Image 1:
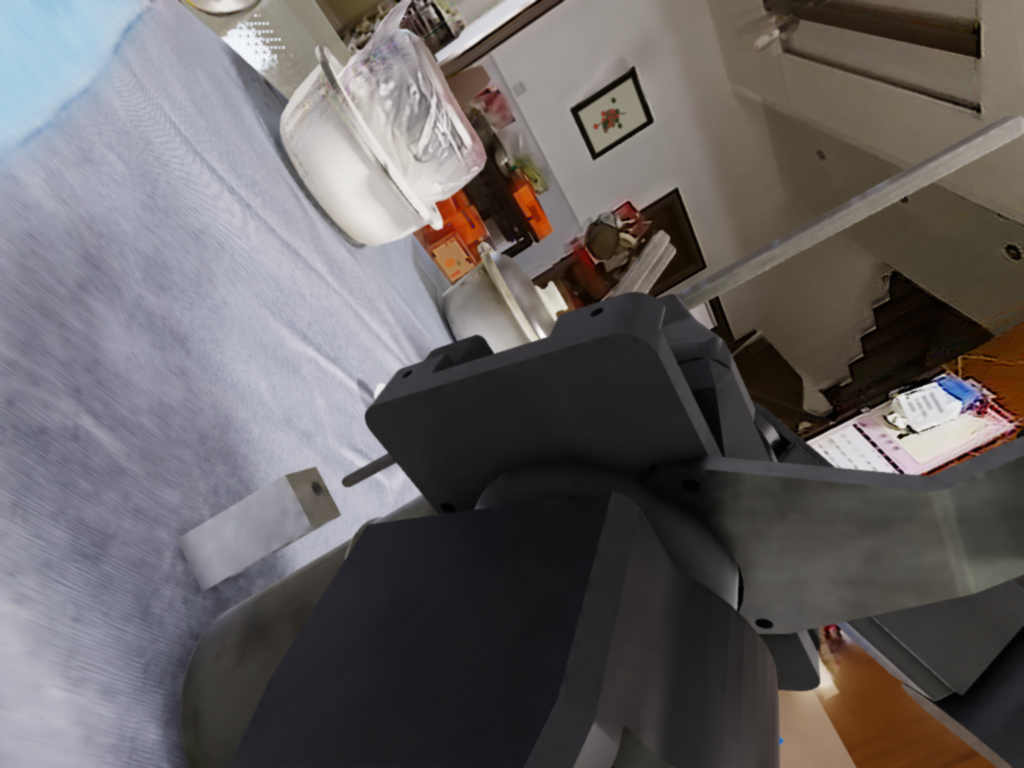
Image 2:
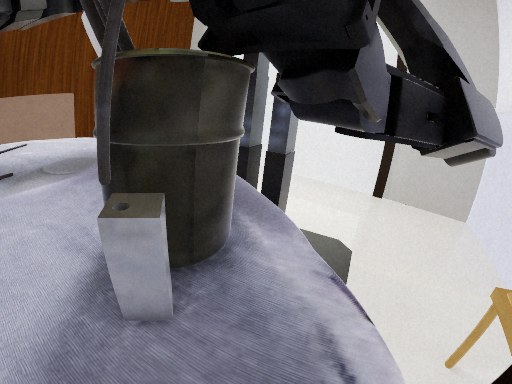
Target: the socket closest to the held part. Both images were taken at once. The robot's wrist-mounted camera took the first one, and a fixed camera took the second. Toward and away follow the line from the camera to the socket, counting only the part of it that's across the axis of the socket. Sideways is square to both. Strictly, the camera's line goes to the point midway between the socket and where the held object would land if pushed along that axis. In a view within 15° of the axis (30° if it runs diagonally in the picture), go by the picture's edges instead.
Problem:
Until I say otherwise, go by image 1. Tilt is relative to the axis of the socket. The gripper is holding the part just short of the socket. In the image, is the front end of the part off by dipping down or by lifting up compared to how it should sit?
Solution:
up
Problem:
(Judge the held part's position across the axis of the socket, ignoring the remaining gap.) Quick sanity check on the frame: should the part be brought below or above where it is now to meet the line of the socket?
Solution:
Above
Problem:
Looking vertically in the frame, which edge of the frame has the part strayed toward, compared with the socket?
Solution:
The bottom edge
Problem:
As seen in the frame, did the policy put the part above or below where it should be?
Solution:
Below
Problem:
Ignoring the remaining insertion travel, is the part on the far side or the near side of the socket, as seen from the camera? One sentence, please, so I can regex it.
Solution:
It is on the far side.
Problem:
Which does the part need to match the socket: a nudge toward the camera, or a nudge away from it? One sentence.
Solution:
It needs a nudge toward the camera.
